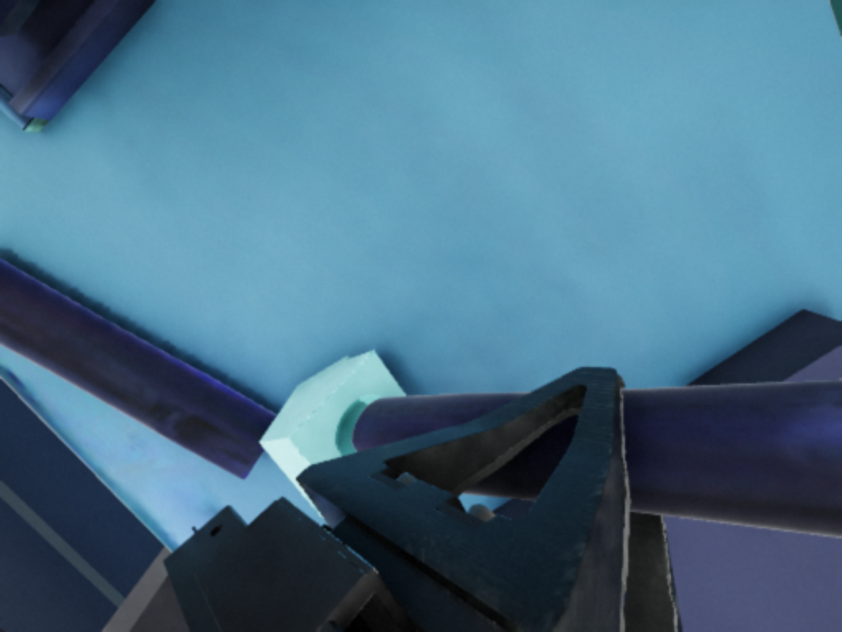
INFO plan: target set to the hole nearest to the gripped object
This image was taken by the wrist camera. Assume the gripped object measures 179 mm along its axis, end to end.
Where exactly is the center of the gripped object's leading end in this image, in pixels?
(381, 438)
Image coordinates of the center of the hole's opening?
(373, 439)
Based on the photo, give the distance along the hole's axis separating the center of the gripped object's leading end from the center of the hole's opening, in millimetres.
5.8 mm
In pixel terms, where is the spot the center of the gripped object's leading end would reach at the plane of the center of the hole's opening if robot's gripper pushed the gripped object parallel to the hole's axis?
(373, 439)
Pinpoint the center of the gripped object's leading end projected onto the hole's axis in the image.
(382, 438)
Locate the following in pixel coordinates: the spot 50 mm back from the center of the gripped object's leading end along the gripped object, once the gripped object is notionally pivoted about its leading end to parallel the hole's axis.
(473, 428)
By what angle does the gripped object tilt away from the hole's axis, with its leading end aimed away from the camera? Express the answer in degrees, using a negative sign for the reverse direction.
-5
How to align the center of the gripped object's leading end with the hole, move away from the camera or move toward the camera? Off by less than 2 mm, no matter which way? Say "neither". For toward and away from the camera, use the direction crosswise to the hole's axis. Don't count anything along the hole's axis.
neither
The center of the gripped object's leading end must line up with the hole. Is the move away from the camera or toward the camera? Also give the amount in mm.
Away, 0.2 mm
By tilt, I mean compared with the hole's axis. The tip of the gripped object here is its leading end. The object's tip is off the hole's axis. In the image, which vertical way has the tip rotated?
Up
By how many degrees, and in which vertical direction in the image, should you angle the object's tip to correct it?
6° down
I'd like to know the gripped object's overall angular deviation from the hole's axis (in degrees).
8°
